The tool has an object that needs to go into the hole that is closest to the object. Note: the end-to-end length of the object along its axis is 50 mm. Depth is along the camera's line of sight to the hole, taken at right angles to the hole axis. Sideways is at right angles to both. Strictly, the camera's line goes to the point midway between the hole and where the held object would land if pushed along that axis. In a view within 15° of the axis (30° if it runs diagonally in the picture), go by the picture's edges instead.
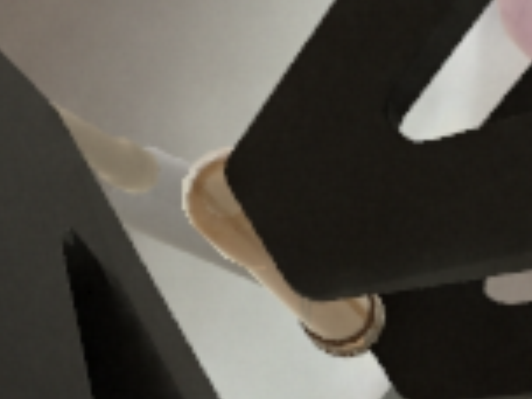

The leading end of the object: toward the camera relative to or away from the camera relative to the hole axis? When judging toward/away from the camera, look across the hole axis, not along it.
Away
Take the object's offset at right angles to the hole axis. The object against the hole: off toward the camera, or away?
away
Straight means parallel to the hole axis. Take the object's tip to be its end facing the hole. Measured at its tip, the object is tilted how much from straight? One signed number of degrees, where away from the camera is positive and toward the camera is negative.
+13°
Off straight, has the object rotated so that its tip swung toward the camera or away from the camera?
Away from the camera
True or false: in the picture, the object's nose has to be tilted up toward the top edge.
False
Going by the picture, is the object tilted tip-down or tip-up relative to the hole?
tip-up
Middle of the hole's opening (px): (227, 192)
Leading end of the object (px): (138, 171)
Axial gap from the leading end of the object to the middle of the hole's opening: 10 mm
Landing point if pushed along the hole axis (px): (184, 211)
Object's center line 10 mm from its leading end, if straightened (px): (84, 125)
